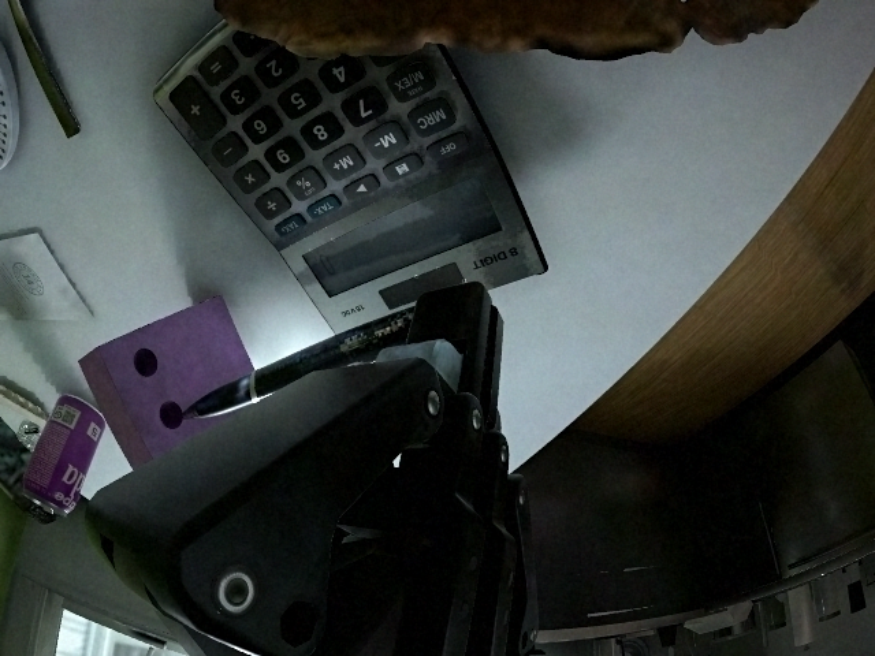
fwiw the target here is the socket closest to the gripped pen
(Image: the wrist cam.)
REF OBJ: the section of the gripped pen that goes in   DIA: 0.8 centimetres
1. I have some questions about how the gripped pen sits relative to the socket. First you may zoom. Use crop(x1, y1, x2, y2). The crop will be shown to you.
crop(90, 360, 230, 500)
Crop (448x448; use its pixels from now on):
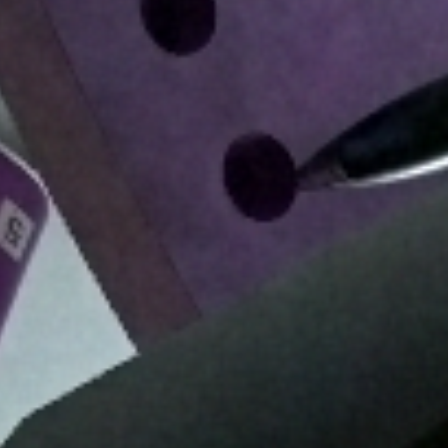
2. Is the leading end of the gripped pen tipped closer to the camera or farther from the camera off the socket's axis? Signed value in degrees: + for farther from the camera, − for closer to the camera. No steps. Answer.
-5
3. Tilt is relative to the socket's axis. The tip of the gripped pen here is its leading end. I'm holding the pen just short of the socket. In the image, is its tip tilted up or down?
Down
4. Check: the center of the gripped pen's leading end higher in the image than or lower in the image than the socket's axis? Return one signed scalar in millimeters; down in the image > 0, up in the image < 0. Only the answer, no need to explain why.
2.0
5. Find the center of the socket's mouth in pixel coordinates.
(260, 176)
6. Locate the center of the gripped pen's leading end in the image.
(302, 179)
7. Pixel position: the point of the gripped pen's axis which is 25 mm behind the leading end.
(409, 137)
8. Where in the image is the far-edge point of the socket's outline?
(295, 167)
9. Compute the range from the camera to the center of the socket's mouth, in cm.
21.4 cm
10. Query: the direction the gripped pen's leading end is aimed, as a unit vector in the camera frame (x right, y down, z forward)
[-0.90, 0.34, 0.28]
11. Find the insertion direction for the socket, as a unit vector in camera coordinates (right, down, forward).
[-0.89, 0.27, 0.36]
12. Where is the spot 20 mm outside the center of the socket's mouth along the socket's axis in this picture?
(331, 157)
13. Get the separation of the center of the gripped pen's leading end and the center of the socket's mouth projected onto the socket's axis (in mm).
11.4 mm
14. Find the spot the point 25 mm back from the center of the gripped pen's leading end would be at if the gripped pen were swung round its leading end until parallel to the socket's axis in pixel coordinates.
(401, 153)
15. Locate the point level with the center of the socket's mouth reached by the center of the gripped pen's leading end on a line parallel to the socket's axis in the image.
(263, 190)
